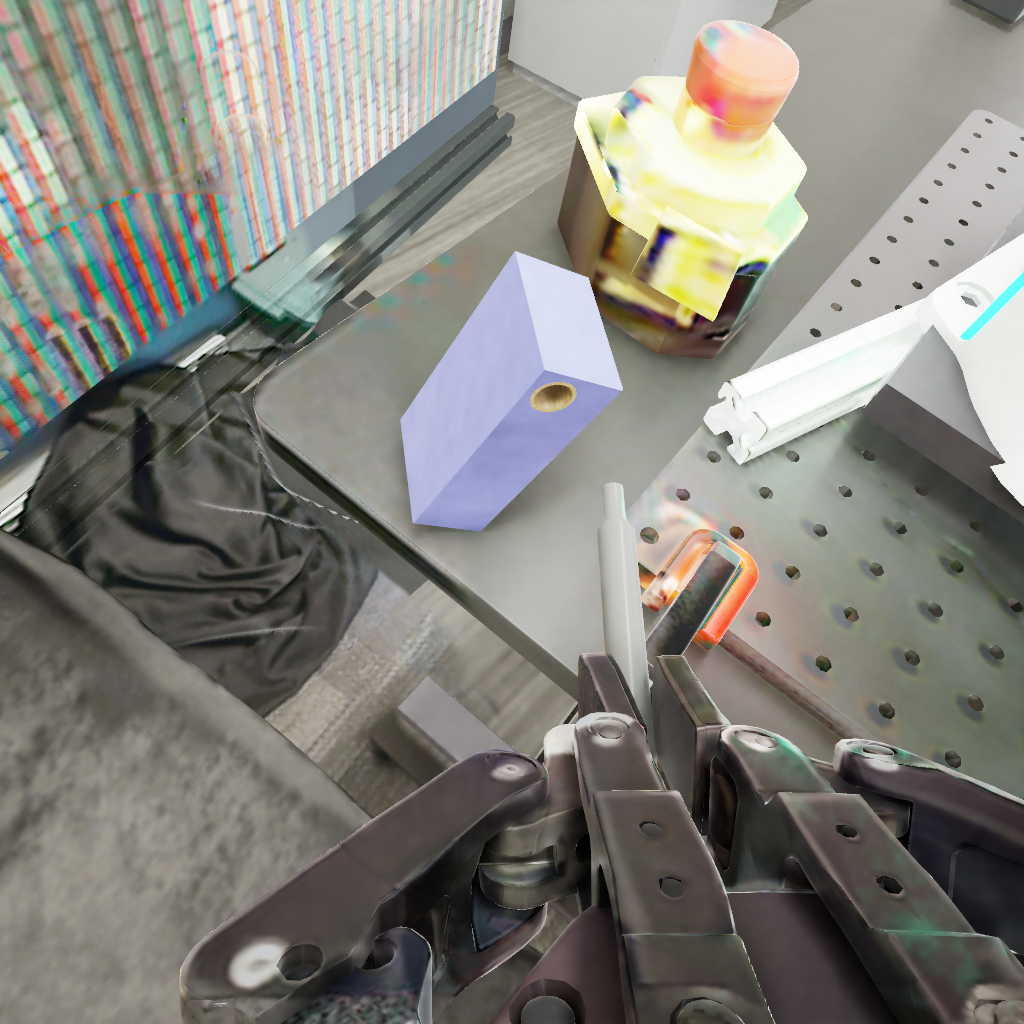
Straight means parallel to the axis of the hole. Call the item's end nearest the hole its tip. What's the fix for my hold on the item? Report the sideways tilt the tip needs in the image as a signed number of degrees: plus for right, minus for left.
-9.5°

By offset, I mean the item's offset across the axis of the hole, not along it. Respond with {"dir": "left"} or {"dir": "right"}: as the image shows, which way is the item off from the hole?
{"dir": "right"}

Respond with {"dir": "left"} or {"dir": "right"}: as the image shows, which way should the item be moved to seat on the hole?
{"dir": "left"}

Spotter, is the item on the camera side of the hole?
No

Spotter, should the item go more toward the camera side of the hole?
Yes
